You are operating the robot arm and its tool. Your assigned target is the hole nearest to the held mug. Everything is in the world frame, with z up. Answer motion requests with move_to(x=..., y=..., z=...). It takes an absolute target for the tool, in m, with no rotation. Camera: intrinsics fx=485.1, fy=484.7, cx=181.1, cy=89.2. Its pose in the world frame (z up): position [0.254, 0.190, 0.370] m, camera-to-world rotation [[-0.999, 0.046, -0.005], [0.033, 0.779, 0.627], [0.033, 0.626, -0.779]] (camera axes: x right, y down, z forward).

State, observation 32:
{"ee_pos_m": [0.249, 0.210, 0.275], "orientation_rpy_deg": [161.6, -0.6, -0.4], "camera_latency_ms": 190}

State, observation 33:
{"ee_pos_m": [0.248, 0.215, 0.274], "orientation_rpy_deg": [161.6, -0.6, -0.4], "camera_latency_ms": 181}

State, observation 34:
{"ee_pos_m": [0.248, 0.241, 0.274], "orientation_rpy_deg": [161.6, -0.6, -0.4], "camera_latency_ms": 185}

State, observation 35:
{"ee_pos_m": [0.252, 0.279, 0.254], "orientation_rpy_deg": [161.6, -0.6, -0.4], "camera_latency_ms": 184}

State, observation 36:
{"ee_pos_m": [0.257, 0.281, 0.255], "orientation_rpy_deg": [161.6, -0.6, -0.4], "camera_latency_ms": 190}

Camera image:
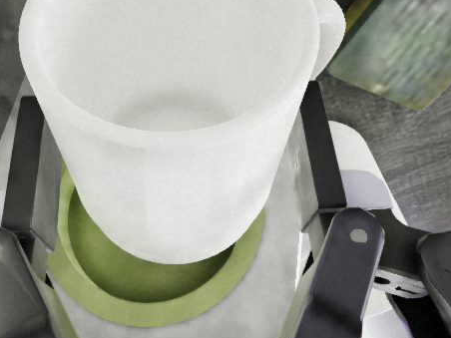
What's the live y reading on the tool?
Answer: 0.281
